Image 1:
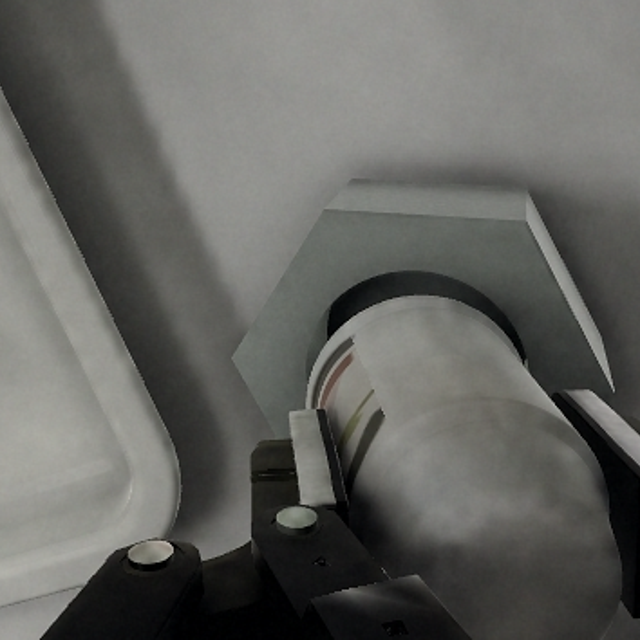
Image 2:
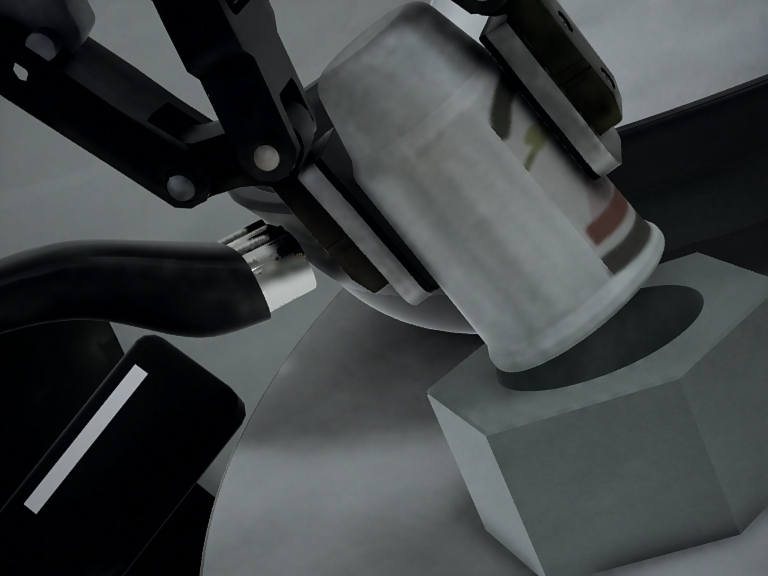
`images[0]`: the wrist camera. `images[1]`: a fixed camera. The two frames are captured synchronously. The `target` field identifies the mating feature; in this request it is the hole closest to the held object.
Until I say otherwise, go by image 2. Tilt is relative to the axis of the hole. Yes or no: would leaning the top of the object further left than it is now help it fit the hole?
no
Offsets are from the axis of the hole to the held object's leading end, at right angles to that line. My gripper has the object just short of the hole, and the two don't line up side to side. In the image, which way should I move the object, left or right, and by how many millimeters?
Right, 1 mm
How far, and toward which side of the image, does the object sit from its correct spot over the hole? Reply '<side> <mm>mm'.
left 1mm
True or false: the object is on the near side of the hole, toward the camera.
False
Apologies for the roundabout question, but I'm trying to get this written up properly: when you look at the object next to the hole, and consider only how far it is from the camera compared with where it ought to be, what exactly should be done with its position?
Move it closer to the camera
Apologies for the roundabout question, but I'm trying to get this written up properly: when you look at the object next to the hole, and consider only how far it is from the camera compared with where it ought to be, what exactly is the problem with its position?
It's too far from the camera
